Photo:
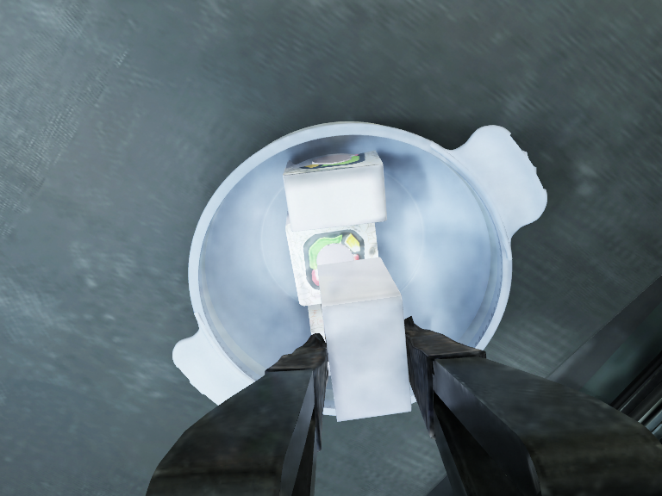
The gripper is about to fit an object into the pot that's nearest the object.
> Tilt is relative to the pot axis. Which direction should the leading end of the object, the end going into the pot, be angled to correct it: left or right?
right

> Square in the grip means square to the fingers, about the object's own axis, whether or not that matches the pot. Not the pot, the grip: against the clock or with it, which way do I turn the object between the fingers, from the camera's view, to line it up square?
with

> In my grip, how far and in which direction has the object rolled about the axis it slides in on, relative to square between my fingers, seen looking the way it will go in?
3.3° counterclockwise

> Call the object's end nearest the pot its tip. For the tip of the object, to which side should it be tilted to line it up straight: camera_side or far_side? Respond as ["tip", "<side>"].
["tip", "camera_side"]

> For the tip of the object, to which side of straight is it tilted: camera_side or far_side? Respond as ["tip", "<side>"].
["tip", "far_side"]

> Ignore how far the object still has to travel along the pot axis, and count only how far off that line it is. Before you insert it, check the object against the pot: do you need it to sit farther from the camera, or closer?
Closer
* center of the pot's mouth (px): (351, 286)
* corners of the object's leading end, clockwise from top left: (317, 264), (379, 255), (388, 351), (329, 359)
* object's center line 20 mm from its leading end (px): (360, 333)
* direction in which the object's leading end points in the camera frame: [-0.06, -0.26, 0.96]
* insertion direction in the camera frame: [-0.04, -0.35, 0.94]
